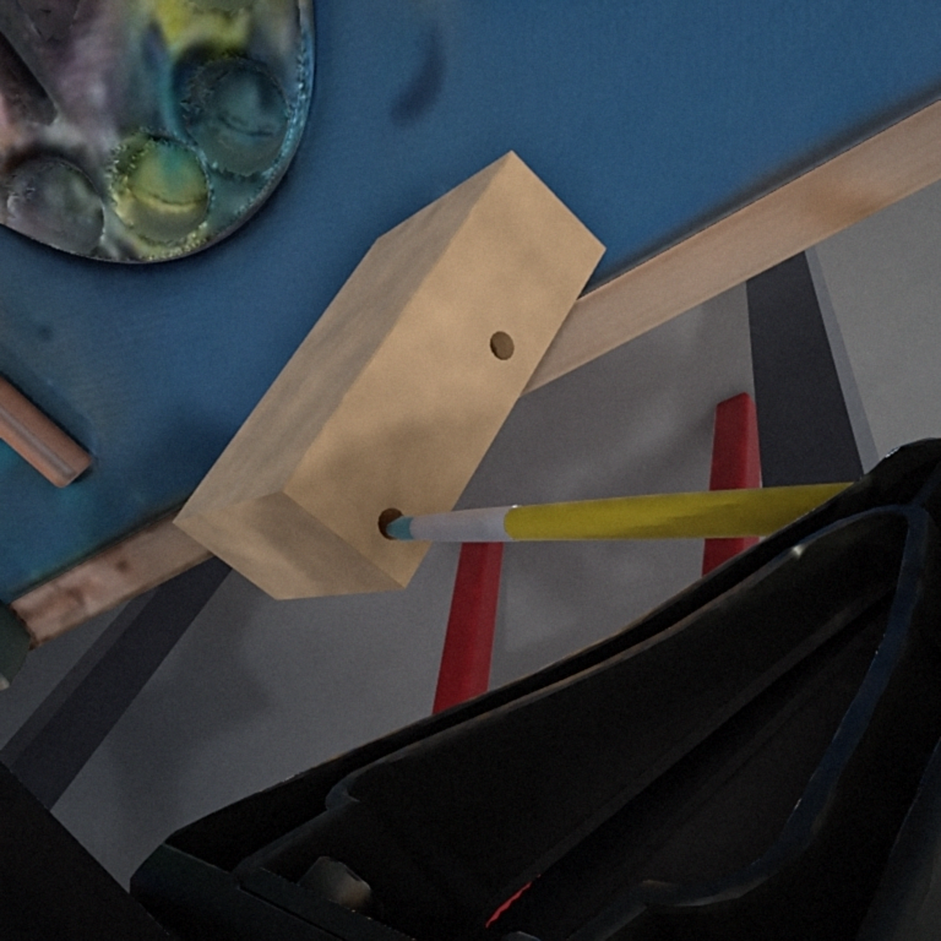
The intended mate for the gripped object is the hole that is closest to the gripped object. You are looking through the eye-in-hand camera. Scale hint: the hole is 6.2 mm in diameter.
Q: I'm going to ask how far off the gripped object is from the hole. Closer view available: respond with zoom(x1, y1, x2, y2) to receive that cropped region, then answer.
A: zoom(330, 460, 490, 620)
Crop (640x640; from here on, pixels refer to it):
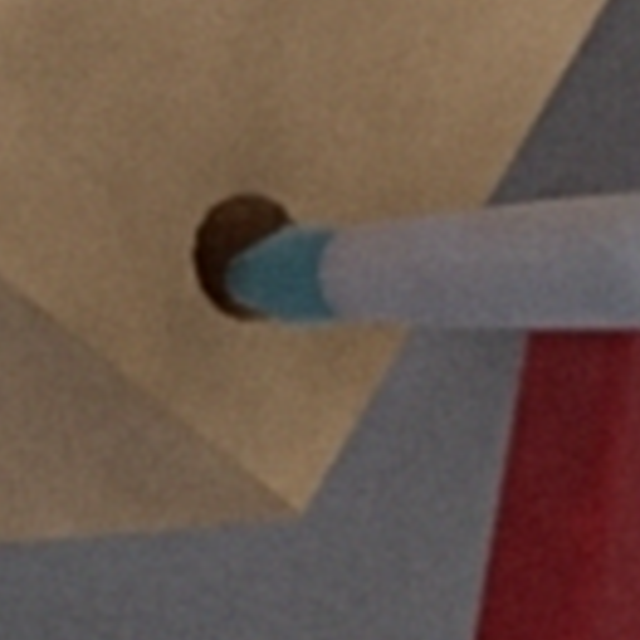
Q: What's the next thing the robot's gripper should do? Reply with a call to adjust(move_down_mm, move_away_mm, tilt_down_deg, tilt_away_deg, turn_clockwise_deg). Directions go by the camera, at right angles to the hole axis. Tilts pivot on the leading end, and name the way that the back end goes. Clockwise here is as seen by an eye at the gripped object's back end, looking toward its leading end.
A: adjust(-0.9, 2.3, -3, 3, 0)
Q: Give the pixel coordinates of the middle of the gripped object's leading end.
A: (242, 279)
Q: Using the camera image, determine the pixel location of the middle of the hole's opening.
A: (249, 257)
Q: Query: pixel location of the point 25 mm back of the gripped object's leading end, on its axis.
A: (506, 266)
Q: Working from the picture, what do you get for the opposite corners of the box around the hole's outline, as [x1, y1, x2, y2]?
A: [192, 193, 306, 322]
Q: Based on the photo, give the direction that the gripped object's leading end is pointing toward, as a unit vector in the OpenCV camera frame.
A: [-0.50, 0.07, 0.86]
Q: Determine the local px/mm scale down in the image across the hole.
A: 21.1
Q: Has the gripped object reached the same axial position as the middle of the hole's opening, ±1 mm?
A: No
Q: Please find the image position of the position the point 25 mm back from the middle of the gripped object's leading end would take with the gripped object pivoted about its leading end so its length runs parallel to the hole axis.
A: (528, 227)
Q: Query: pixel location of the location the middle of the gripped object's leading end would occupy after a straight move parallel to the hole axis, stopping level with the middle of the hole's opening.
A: (211, 284)
